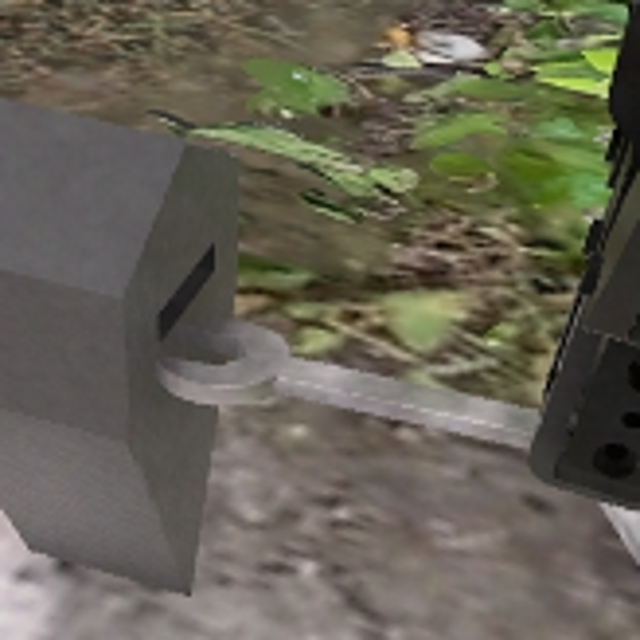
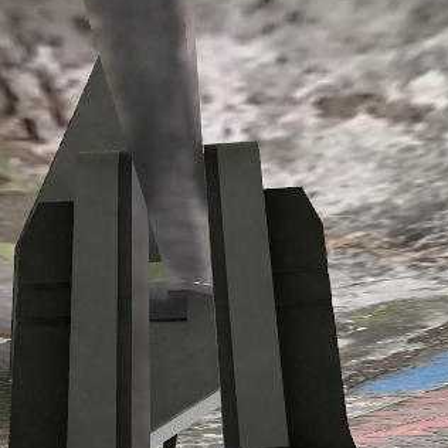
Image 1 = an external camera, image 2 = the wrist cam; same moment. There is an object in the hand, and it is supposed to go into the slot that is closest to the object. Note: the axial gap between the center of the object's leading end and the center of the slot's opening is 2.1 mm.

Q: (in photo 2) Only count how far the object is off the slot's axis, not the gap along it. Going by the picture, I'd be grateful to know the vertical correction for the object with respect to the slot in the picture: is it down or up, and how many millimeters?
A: Down, 2.7 mm
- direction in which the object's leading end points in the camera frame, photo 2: [-0.02, 0.27, 0.96]
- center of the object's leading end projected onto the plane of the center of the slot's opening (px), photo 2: [192, 296]
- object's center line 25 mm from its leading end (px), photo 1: [308, 379]
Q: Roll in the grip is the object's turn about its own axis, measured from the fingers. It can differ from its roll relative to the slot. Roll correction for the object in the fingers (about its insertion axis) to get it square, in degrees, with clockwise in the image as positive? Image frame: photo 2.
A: -9°
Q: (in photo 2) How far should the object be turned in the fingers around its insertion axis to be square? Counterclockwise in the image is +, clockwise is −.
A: 9°
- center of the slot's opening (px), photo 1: [187, 291]
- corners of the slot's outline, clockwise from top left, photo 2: [70, 295], [187, 292], [187, 321], [69, 325]
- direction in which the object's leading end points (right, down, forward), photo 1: [-0.97, -0.21, 0.15]
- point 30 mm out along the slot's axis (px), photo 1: [349, 331]
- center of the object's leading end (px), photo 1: [166, 348]
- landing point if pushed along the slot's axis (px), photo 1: [155, 345]
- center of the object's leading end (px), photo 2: [192, 294]
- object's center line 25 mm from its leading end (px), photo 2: [187, 268]
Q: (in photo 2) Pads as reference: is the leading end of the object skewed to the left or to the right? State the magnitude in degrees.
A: 0 deg
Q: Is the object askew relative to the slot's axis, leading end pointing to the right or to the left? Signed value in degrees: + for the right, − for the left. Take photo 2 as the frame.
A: 1
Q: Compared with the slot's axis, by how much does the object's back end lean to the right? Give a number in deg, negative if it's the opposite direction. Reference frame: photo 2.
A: -1
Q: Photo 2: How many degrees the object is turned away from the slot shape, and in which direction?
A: 8° clockwise
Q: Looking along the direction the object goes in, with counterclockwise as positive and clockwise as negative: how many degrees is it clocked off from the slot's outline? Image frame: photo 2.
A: -8°
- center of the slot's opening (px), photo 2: [128, 308]
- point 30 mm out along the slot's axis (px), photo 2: [113, 274]
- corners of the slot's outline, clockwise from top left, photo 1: [215, 240], [214, 270], [158, 346], [157, 315]
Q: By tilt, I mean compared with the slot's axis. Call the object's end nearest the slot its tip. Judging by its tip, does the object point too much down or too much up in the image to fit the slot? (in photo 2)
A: up
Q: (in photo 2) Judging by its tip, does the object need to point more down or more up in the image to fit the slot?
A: down
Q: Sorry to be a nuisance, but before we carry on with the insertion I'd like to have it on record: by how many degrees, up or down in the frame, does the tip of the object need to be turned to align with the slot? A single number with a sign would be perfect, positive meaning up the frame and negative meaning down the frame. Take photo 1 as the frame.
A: +2°
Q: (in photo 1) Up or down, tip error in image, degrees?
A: Down 2°
